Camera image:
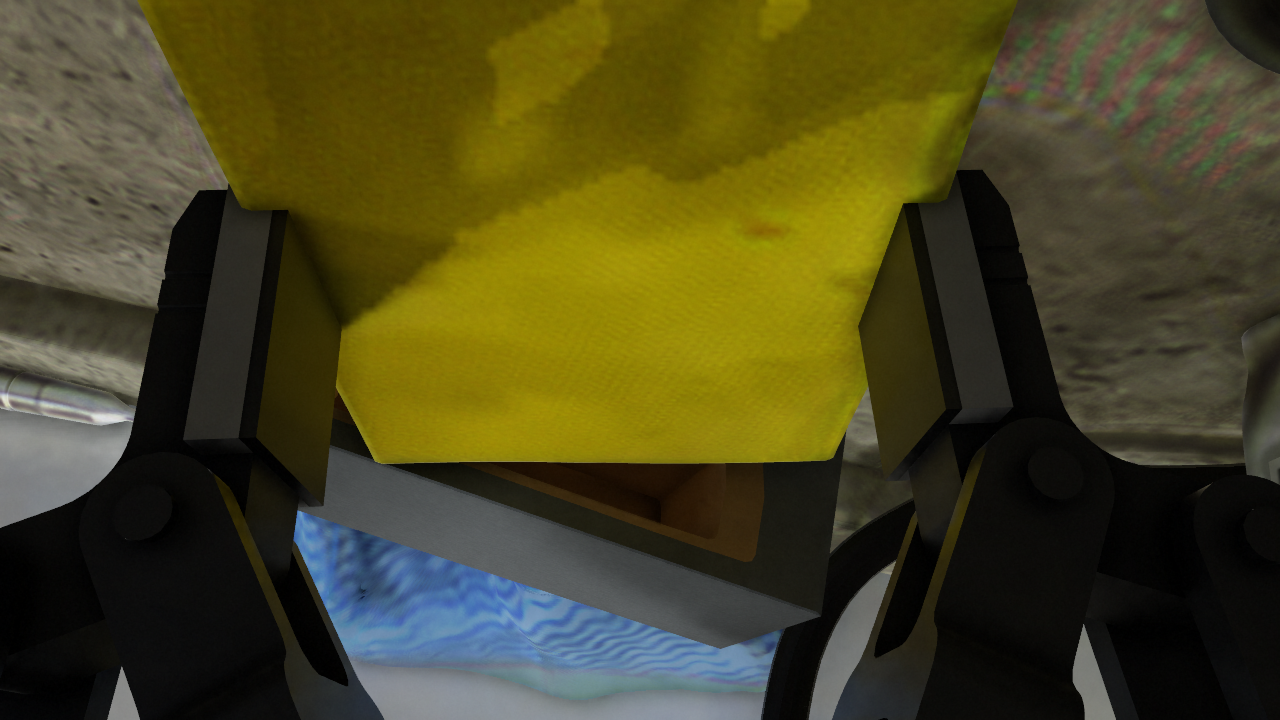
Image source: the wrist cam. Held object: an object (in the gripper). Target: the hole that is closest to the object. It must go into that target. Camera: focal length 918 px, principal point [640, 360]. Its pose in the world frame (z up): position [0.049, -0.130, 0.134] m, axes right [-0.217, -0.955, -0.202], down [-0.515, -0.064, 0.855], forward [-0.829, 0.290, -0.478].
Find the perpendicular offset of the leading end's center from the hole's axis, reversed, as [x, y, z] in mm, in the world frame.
[5.0, 7.9, -1.8]
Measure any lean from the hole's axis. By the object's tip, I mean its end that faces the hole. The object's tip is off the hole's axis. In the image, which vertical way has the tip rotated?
Down
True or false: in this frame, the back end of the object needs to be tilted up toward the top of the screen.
False
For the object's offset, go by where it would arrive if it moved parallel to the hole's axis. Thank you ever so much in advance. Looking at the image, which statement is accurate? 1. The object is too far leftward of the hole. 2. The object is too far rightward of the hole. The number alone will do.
2
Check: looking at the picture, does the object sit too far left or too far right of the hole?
Too far right
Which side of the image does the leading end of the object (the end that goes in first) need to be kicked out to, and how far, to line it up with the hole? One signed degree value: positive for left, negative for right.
17.7°
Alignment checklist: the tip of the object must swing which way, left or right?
left
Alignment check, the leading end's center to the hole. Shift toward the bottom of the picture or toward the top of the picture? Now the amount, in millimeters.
3.7 mm up
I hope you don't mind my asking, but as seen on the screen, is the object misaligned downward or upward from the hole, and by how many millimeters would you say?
Downward, 3.7 mm
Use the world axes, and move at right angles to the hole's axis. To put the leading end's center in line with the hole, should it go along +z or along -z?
-z
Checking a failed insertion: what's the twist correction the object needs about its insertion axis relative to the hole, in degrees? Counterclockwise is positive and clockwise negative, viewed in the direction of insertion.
-14.1°
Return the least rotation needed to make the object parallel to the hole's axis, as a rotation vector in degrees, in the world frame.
[-2, -4, -19]
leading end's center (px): [604, 426]
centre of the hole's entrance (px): [532, 429]
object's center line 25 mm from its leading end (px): [602, 342]
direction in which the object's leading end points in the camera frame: [-0.02, 0.55, 0.84]
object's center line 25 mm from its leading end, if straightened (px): [655, 367]
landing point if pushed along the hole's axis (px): [579, 454]
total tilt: 19.5 degrees
